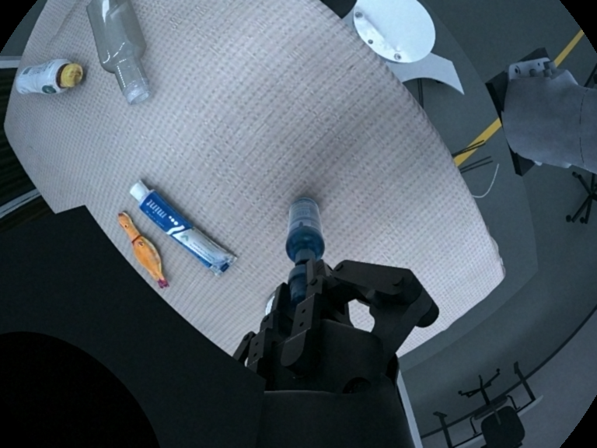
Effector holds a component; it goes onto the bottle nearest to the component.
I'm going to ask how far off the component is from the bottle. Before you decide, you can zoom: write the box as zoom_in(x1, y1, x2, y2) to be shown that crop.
zoom_in(250, 230, 350, 330)
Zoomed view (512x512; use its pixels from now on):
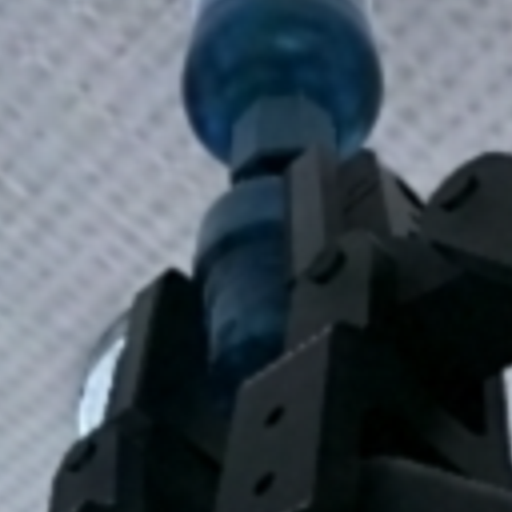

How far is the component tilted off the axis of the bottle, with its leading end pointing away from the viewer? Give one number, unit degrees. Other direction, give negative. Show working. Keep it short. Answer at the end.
If it were straight, the component would be seen about 38° from end-on
It's seen about 27° from end-on
Its rear end leans 38 - 27 = 11° toward the viewer, so its leading end points away from the viewer
=> 11

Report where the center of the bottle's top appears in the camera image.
(284, 192)

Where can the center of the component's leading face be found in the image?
(275, 242)

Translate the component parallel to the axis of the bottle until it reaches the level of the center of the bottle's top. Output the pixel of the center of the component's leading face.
(275, 187)

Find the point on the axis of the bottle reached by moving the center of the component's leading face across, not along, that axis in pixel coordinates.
(285, 247)

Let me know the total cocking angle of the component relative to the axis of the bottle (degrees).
10 deg
